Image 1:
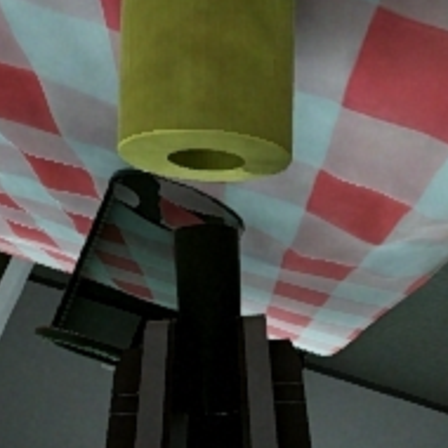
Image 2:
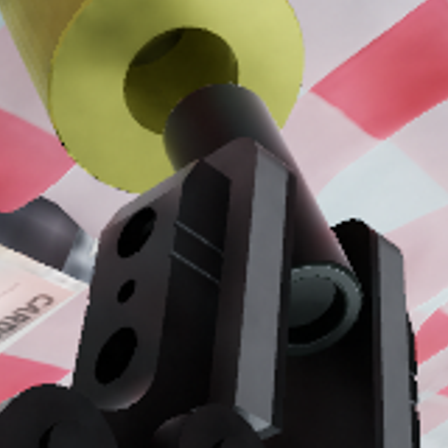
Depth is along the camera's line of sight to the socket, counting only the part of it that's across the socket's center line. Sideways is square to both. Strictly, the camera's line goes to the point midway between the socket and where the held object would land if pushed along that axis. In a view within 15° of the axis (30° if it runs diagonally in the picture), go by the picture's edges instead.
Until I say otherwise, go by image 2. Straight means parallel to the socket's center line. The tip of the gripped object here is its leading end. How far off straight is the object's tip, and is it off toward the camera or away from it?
3°, away from the camera

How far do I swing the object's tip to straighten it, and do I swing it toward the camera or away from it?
3°, toward the camera

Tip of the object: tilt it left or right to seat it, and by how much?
Left by 4°
